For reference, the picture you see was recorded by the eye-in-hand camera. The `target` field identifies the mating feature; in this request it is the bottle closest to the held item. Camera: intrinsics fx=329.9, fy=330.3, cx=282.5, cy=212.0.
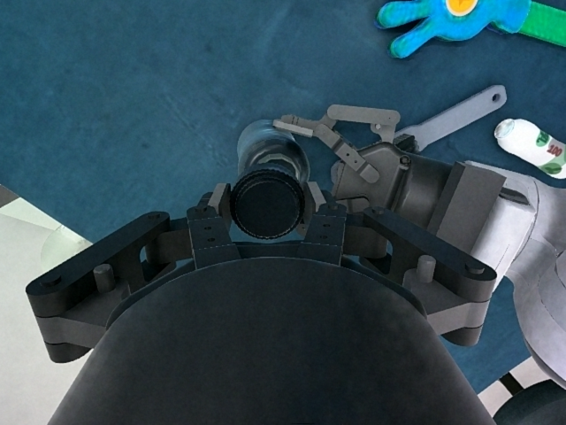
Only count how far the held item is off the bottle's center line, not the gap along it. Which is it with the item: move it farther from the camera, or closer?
Move it farther from the camera, 10 mm.
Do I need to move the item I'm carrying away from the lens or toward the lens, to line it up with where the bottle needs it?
I need to move it away from the lens.
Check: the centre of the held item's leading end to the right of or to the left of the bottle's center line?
Left
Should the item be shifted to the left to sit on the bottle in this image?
No
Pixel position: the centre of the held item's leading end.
(267, 197)
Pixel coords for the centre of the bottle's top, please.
(276, 180)
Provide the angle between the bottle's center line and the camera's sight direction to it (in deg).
18 degrees
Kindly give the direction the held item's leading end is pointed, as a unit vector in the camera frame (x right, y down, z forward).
[-0.04, -0.38, 0.92]
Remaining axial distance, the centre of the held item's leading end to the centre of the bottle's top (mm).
57 mm
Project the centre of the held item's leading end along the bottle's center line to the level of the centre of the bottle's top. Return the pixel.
(262, 171)
